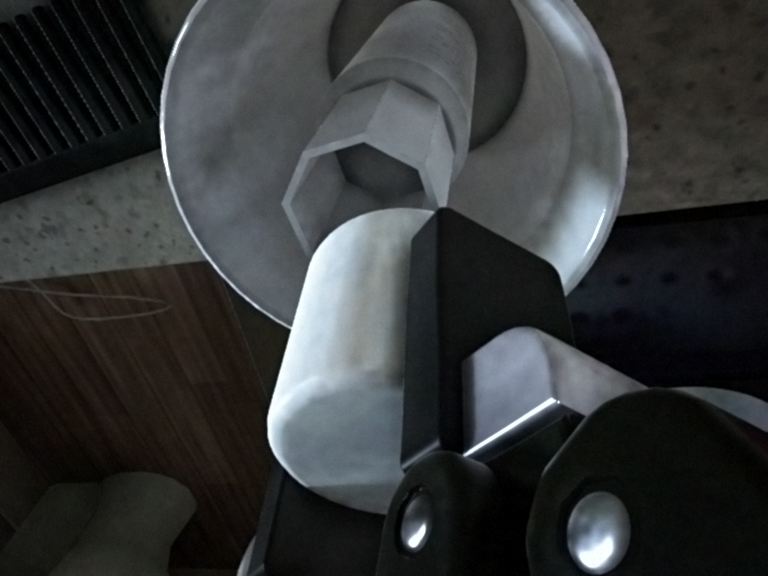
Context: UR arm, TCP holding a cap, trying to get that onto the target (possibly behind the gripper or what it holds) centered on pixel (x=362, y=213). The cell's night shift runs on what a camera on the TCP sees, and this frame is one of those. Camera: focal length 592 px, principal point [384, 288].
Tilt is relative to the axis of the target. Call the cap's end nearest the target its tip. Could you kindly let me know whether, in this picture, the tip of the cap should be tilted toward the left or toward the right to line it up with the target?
The tip should be tilted toward the right.

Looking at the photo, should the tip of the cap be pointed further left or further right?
It should be pointed further right.

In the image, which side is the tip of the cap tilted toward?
Left

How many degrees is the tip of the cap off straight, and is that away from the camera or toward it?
7°, toward the camera

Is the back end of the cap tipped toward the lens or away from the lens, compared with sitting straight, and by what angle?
Away from the lens, 7°

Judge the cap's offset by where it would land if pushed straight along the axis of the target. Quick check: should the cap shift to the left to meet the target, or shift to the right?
It should shift to the left.

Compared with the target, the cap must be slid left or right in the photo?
Left

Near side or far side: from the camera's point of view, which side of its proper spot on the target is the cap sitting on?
Far side

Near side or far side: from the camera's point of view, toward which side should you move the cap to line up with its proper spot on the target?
Near side
